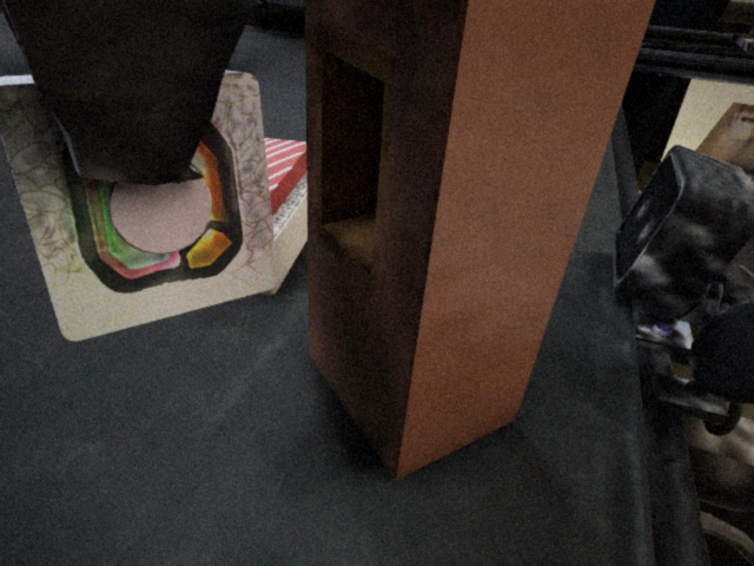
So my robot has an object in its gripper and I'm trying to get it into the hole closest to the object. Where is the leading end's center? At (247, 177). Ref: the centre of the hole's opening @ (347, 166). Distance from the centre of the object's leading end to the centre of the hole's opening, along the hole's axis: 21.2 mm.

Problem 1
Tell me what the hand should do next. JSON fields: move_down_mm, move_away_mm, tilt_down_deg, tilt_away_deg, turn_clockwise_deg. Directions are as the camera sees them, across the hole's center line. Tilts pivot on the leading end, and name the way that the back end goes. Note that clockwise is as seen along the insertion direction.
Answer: {"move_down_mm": 1.4, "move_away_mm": -1.2, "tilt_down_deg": 1, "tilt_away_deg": 3, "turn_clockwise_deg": 12}
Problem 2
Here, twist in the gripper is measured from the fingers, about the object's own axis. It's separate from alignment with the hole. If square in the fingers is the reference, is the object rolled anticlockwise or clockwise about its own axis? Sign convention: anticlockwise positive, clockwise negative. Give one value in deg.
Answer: 6
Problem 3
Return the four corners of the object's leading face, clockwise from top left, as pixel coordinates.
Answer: (215, 67), (258, 72), (279, 286), (239, 252)
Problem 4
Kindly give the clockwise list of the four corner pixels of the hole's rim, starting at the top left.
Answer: (322, 49), (385, 83), (371, 276), (321, 224)
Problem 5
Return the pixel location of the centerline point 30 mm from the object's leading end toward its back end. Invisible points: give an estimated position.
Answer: (74, 203)
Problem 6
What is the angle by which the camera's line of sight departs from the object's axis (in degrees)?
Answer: 71 degrees
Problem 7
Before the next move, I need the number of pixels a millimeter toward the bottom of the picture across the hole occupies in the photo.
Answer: 4.9
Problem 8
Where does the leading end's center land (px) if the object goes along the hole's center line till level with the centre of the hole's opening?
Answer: (343, 160)
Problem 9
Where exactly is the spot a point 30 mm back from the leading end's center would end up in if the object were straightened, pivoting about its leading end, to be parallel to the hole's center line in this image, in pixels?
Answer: (75, 207)
